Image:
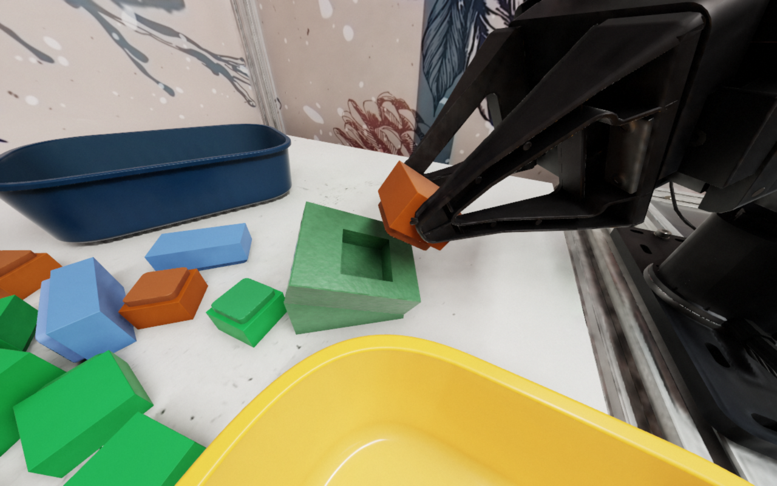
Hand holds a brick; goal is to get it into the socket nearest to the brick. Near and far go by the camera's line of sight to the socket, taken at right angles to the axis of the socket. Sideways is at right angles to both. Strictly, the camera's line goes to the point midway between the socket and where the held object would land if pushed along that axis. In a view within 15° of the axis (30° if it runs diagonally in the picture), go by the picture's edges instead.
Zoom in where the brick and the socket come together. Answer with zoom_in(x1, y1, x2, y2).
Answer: zoom_in(280, 120, 470, 310)
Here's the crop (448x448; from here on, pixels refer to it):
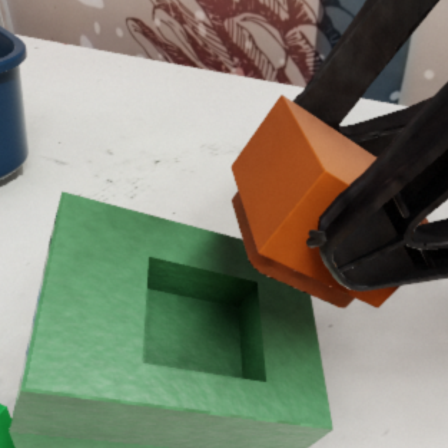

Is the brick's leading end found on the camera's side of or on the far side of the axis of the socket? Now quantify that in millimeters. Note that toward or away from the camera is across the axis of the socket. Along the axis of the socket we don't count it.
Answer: 3 mm to the camera's side

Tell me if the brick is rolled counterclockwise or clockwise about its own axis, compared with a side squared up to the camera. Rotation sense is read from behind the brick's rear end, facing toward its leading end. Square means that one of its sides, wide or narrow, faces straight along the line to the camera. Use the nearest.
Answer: counterclockwise

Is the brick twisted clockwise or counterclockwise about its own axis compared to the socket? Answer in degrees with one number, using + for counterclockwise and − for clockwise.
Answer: 0

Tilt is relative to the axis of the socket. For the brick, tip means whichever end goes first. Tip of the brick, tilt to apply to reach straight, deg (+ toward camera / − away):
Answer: -17°

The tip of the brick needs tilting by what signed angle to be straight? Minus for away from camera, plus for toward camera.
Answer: -17°

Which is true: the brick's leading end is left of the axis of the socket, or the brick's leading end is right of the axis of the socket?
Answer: right

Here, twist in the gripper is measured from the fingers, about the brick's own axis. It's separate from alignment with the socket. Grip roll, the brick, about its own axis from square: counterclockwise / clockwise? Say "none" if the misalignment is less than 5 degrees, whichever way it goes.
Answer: none

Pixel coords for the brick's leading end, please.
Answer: [287, 252]

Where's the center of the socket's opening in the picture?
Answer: [206, 317]

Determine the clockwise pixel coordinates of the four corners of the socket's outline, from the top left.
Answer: [148, 256], [257, 281], [266, 382], [142, 362]

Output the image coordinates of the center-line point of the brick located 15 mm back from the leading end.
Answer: [331, 200]

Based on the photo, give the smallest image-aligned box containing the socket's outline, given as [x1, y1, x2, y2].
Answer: [142, 256, 266, 382]

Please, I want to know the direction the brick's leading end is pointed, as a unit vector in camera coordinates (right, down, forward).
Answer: [-0.57, 0.68, 0.46]

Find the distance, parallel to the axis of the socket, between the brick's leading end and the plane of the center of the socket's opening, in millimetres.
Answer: 38 mm

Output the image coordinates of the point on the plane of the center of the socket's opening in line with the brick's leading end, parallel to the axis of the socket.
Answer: [220, 340]

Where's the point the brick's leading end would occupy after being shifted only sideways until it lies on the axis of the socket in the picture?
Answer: [268, 226]

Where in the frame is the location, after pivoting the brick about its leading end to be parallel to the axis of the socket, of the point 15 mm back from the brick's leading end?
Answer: [322, 206]
